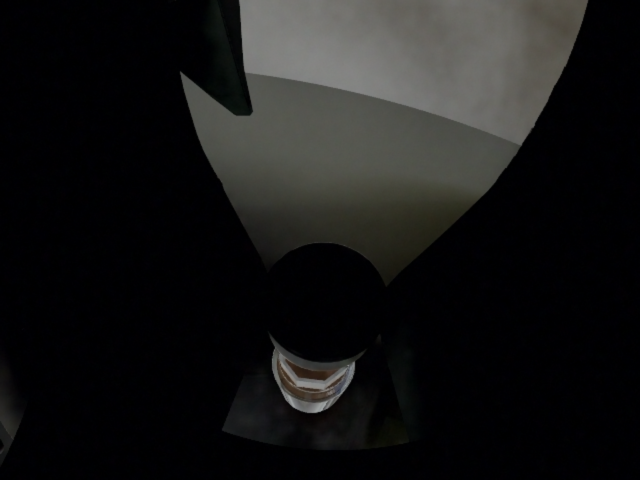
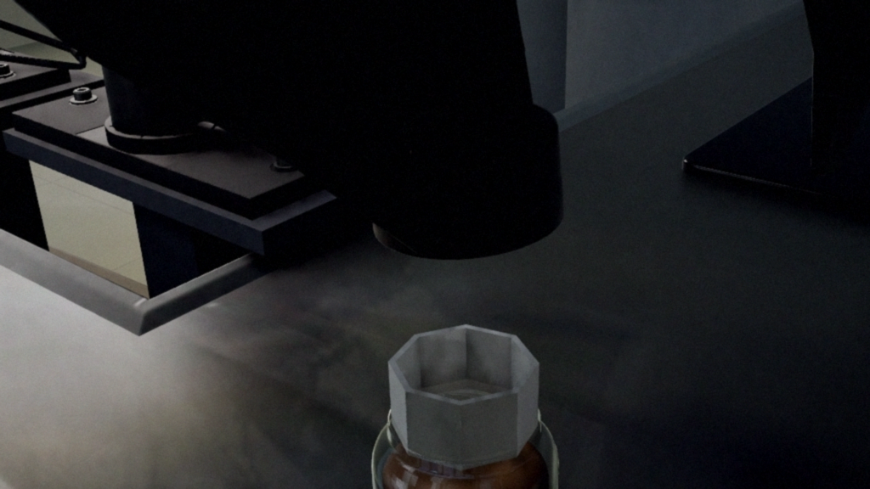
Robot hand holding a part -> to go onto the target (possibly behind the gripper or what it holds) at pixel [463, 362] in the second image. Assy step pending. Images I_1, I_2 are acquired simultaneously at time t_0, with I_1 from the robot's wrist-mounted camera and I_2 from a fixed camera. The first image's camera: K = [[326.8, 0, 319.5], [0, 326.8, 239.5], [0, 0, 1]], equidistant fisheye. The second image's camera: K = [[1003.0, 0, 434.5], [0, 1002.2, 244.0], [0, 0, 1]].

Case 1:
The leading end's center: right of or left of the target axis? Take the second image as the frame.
Right
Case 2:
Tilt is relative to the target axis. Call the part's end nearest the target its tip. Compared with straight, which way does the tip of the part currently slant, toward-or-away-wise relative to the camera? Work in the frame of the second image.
Toward the camera
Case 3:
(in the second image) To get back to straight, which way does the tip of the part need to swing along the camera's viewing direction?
Away from the camera
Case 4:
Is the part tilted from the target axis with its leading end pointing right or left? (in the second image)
Right
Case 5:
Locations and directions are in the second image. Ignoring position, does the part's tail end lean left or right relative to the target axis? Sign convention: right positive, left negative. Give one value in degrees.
-4.2
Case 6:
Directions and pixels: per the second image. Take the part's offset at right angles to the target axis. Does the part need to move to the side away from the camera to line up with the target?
Yes
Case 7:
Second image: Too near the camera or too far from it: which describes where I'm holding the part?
Too near the camera.
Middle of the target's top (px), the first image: x=315, y=348
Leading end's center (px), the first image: x=321, y=316
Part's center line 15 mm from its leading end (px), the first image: x=324, y=301
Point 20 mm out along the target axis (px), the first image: x=317, y=334
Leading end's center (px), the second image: x=468, y=220
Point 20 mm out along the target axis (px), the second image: x=461, y=276
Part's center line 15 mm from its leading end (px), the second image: x=461, y=146
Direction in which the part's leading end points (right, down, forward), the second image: [0.10, 0.91, 0.40]
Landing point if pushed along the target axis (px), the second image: x=471, y=365
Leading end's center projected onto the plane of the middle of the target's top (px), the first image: x=317, y=344
